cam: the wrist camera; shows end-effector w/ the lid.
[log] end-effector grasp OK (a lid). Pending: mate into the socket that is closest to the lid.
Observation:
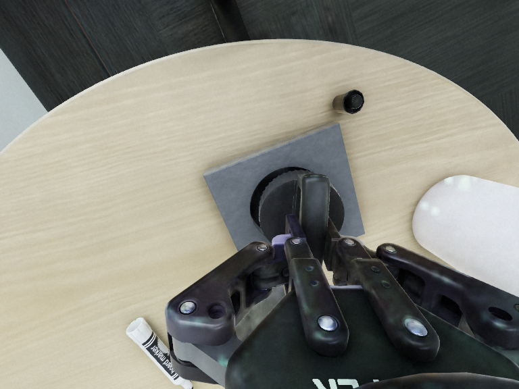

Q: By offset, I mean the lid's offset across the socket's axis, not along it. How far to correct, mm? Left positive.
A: 5 mm
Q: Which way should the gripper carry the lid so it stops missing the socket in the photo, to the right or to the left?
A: It should carry it to the left.
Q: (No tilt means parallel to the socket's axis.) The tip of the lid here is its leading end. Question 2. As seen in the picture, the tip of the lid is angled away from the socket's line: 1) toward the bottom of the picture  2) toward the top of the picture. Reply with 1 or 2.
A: 2
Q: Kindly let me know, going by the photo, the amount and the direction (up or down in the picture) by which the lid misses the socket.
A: Up, 2 mm
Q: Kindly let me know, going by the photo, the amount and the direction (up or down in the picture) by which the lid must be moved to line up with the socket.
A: Down, 2 mm
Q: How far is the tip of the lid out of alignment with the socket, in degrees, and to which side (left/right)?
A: 8 degrees, right
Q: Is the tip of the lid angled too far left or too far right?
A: Too far right
